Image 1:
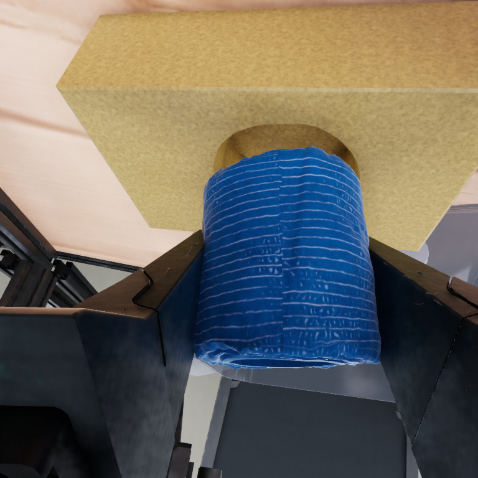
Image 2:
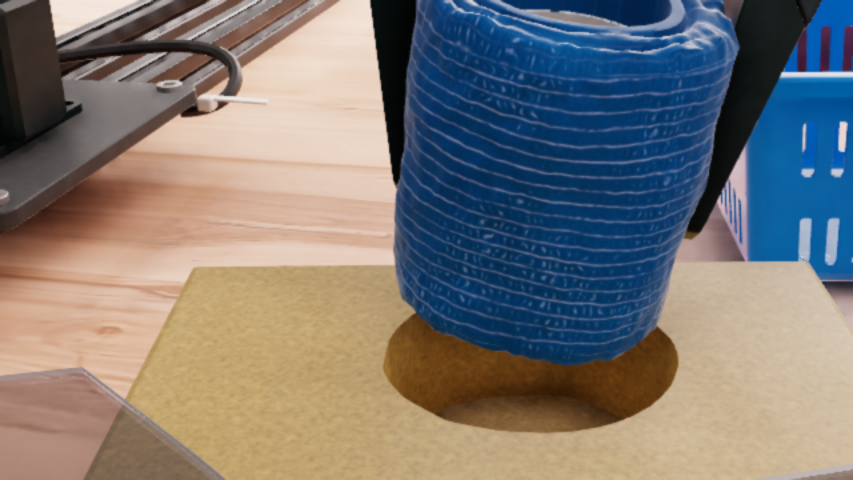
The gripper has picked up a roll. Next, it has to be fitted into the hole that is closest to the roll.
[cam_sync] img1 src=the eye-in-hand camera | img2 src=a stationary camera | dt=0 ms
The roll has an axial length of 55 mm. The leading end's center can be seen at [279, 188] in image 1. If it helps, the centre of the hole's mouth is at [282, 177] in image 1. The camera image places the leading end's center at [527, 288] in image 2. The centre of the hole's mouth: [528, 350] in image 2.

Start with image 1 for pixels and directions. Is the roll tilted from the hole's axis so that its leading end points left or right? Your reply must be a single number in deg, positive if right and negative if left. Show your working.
Leading end at [279, 188]
50 mm back along its center line: [283, 346]
If it were straight, that would be at [258, 341]
The difference has a component of 26.2 px right
At about 3.79 px/mm, that's 26.2 / 3.79 = 6.9 mm
Its tail end leans asin(6.9 / 50) = 8° that way, so its leading end points left
So: -8
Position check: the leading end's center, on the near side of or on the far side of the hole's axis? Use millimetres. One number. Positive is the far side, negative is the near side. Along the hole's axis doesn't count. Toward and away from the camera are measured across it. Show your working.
Image 1: leading end at [279, 188], hole at [282, 177]
Image 2: leading end at [527, 288], hole at [528, 350]
Let g be the gap along the axis, d the offset away from image 1's camera, and s the offset to the right in image 1
s ≈ -0.6 mm
In image 1 it looks 3.4 mm out along the axis: 0.78 g + 0.63 d = 3.4
In image 2 it looks 11.0 mm out along the axis: 0.87 g - 0.49 d - 0.02 s = 11.0
Solving: g = 9.2 mm, d = -6.0 mm
So: -6.0
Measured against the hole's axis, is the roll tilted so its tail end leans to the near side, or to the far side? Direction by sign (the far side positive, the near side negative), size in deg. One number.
6
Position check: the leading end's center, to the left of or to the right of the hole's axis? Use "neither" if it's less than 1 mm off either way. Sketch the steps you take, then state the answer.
Leading end at [279, 188], hole at [282, 177]
Gap along the axis ≈ 9.2 mm
Pushed straight in, it lands at [282, 166]
Its miss has a component of 1.6 px left
Scale that way ≈ 2.89 px/mm
Offset = 1.6 / 2.89 = 0.6 mm
So: neither
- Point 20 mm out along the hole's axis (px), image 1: [276, 225]
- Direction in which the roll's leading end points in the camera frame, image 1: [0.03, -0.92, 0.39]
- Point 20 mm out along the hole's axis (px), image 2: [529, 247]
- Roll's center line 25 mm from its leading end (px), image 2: [548, 163]
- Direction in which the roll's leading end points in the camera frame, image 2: [-0.10, 0.86, 0.51]
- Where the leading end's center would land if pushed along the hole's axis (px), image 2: [526, 334]
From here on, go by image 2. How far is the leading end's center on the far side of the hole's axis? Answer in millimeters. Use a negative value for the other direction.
6.1
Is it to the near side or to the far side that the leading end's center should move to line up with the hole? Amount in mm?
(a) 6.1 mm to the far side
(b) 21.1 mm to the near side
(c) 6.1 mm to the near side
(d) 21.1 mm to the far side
c
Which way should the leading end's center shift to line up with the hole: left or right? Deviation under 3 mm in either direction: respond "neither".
neither
